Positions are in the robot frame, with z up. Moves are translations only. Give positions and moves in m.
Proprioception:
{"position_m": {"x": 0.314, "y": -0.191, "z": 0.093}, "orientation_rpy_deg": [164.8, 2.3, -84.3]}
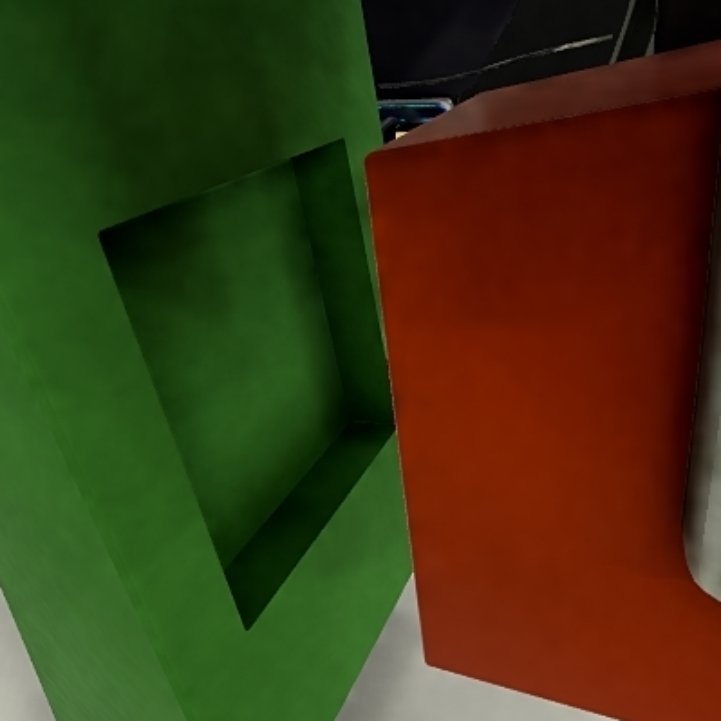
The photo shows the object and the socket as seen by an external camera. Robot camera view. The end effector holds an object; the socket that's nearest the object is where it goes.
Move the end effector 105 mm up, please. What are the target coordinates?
{"x": 0.314, "y": -0.191, "z": 0.198}

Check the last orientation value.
[164.8, 2.3, -84.3]
